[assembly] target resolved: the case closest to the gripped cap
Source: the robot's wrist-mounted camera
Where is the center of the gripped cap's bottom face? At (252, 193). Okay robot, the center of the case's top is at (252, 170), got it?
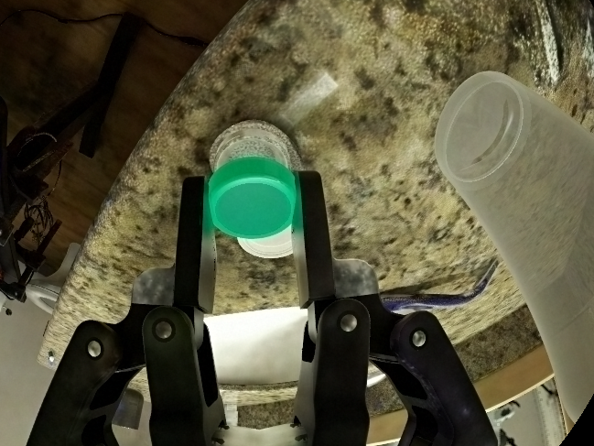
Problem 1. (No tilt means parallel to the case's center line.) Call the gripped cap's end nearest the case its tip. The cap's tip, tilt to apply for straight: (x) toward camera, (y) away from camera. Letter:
y
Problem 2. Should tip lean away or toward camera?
away
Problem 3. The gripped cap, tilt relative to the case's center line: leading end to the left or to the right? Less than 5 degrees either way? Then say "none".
none
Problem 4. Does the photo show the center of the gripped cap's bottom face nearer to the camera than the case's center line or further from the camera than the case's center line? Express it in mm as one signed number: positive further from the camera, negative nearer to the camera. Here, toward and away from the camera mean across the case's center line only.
4
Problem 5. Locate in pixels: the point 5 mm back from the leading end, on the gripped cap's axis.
(252, 203)
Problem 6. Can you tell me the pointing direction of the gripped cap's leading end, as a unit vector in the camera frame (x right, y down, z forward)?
[0.00, -0.70, 0.71]
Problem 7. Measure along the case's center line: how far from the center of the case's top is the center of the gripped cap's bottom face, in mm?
8 mm
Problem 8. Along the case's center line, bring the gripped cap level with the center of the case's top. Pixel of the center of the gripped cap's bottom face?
(252, 179)
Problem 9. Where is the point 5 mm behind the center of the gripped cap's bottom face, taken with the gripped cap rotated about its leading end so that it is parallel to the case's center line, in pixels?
(252, 203)
